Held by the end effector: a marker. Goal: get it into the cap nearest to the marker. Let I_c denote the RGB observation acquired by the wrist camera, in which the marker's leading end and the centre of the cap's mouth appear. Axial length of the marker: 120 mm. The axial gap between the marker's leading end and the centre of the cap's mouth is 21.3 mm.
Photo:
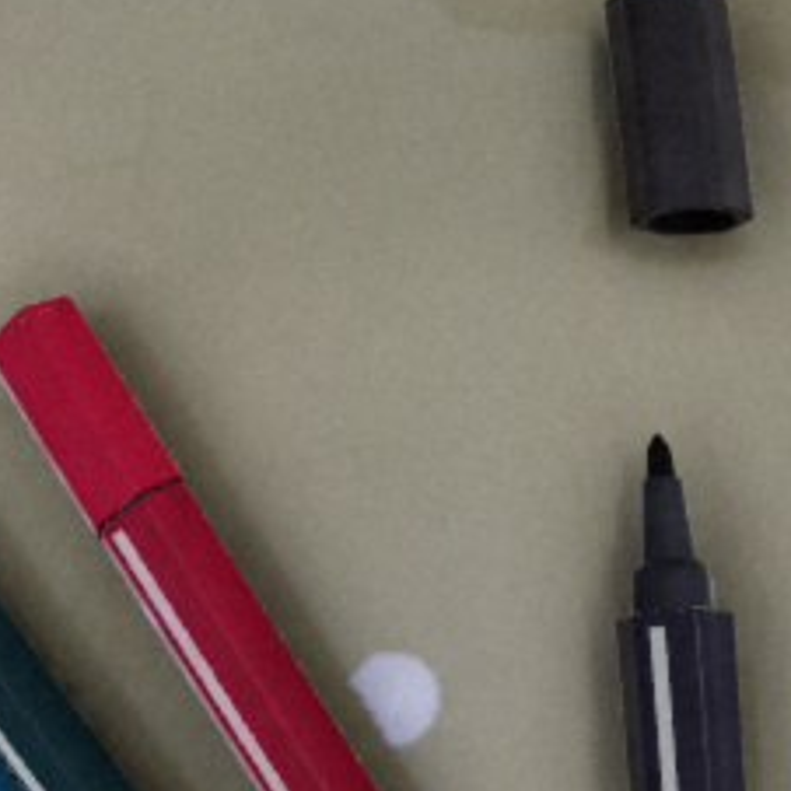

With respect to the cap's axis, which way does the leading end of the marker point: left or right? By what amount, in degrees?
Left, 1 deg
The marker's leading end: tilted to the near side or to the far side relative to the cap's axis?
Far side
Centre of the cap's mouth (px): (691, 221)
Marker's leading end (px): (656, 433)
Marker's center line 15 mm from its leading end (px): (671, 587)
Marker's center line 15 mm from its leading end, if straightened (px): (669, 587)
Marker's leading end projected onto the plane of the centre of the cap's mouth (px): (636, 224)
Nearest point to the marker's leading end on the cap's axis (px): (711, 431)
